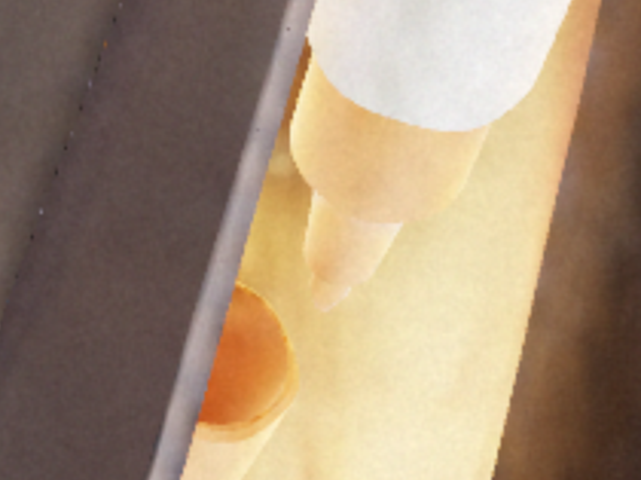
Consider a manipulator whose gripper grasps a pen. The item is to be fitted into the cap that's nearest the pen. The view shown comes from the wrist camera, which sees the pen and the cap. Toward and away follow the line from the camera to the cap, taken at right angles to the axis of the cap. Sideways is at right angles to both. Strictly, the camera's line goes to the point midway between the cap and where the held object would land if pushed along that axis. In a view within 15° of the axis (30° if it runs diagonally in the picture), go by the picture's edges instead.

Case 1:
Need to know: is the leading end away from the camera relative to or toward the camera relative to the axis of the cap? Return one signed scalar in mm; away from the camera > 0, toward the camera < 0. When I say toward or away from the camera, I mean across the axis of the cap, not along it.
3.6
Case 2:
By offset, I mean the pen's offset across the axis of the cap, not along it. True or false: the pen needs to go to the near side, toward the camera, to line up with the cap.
True
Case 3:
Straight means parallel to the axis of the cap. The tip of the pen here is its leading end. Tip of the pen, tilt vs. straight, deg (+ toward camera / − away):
-6°
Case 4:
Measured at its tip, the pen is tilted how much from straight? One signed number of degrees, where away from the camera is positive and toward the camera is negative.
+6°
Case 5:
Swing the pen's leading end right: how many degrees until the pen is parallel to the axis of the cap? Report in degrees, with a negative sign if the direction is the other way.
-8
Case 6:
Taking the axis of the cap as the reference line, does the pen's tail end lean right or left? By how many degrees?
Left, 8 degrees
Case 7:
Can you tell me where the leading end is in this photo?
(322, 304)
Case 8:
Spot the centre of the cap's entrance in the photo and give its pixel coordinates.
(203, 346)
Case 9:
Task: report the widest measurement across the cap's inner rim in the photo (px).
180 px
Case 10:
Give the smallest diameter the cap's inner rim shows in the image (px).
140 px
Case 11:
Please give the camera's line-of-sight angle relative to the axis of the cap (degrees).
40 degrees
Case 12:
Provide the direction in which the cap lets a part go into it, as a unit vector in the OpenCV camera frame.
[-0.43, 0.67, 0.61]
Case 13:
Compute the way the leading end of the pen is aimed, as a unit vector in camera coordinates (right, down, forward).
[-0.27, 0.68, 0.69]
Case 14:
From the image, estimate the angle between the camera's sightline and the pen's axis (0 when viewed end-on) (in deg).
37 degrees
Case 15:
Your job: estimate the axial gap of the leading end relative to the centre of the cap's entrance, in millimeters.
4.7 mm
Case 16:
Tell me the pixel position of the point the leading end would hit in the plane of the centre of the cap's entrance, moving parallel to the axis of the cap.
(293, 348)
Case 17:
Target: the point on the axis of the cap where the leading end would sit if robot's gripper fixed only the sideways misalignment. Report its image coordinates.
(230, 301)
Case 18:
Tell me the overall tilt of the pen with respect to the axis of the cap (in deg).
10 degrees
